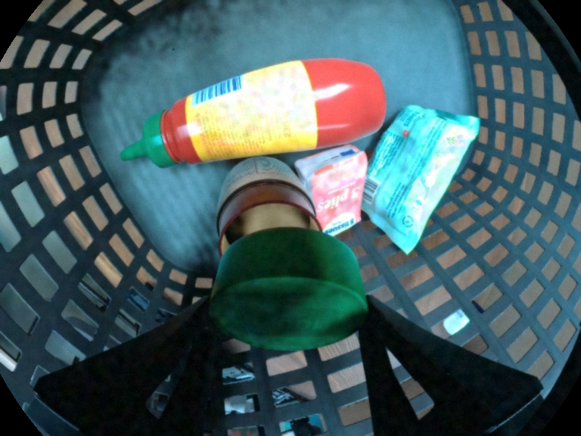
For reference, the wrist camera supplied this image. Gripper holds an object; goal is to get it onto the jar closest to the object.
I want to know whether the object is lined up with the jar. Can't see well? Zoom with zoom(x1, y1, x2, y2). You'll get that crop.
zoom(180, 120, 410, 350)
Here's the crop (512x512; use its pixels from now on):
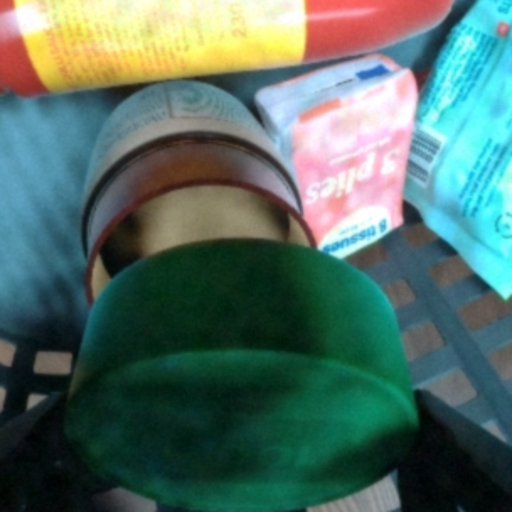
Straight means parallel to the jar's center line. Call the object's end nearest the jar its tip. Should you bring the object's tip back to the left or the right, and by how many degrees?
The left, 12°
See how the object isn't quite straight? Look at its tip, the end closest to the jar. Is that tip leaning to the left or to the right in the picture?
Right
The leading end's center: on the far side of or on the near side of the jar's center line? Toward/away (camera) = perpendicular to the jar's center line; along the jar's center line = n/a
far side
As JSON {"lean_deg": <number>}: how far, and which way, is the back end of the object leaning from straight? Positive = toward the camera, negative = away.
{"lean_deg": -6}
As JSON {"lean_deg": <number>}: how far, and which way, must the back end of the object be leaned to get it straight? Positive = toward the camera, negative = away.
{"lean_deg": 6}
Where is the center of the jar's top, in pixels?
[205, 287]
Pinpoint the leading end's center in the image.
[242, 357]
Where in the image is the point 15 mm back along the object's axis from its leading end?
[241, 417]
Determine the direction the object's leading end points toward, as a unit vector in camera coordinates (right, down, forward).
[0.01, -0.60, 0.80]
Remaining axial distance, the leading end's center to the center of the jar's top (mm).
23 mm
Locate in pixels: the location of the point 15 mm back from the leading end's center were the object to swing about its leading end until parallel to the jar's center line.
[256, 410]
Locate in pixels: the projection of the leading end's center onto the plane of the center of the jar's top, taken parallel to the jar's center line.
[225, 293]
